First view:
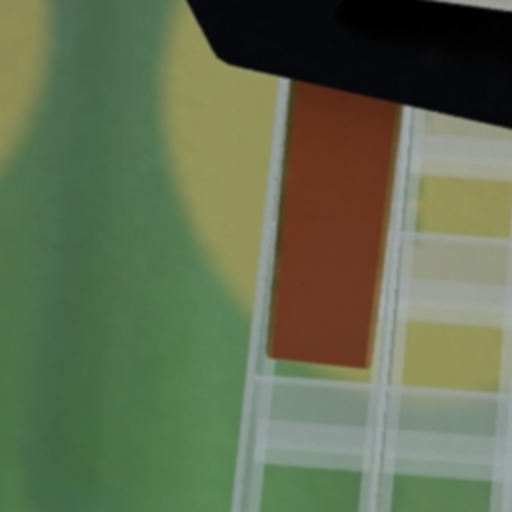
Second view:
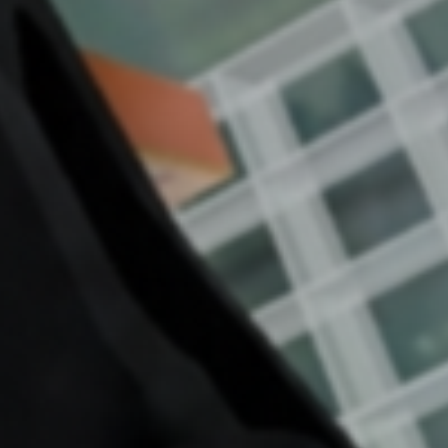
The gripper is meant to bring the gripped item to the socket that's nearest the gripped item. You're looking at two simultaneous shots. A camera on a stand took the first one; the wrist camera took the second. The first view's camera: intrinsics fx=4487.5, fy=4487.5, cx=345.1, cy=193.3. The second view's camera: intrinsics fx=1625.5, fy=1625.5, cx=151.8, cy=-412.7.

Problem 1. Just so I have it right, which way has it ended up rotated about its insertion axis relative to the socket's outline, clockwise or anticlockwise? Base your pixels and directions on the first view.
Clockwise
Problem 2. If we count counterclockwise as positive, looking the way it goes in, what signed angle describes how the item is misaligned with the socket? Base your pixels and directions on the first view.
-2°
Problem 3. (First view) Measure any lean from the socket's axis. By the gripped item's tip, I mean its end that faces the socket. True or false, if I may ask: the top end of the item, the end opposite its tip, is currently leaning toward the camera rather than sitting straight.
False
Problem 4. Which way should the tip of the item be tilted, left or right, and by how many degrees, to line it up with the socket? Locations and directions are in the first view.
Right, 3 degrees
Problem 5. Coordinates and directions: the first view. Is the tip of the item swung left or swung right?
It's swung left.
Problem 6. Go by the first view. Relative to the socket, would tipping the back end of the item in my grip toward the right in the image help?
No
